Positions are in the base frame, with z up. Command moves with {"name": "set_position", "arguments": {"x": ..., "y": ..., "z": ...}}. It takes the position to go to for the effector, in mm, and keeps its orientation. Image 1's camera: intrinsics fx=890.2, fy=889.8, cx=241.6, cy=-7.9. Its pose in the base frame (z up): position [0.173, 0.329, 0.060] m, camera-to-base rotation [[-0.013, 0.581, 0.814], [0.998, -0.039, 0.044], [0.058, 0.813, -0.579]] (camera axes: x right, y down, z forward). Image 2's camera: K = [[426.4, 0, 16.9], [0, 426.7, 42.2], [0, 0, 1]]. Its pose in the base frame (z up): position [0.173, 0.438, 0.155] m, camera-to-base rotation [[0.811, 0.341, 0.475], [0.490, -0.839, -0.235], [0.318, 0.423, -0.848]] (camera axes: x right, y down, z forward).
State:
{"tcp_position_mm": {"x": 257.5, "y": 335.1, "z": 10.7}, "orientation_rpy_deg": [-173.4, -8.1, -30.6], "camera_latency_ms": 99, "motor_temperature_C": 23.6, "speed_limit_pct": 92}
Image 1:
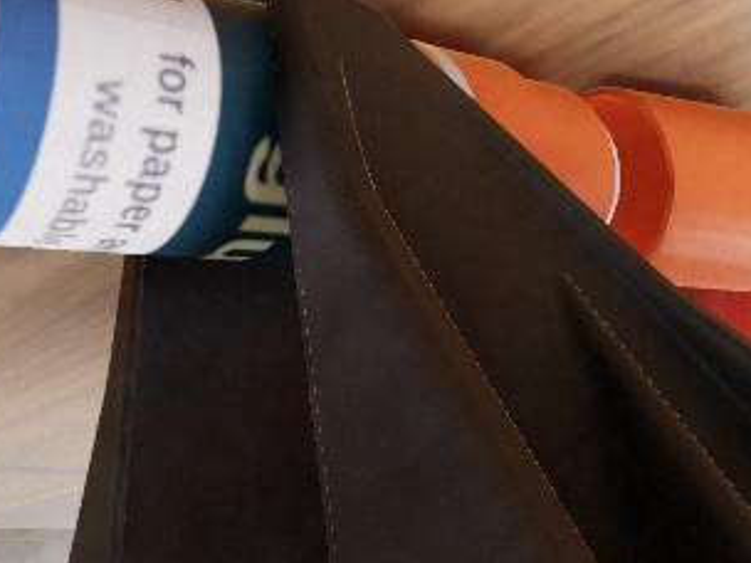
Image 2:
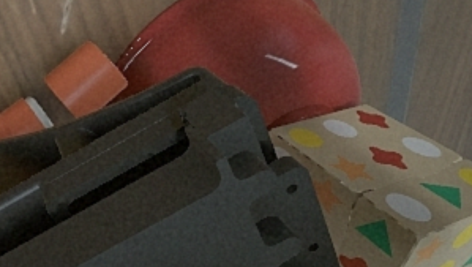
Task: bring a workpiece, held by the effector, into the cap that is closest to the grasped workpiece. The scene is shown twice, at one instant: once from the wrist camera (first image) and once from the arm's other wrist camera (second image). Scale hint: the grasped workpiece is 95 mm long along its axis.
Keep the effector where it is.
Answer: {"name": "set_position", "arguments": {"x": 257.5, "y": 335.1, "z": 10.7}}

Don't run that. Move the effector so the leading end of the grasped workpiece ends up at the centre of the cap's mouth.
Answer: {"name": "set_position", "arguments": {"x": 263.2, "y": 343.6, "z": 9.2}}
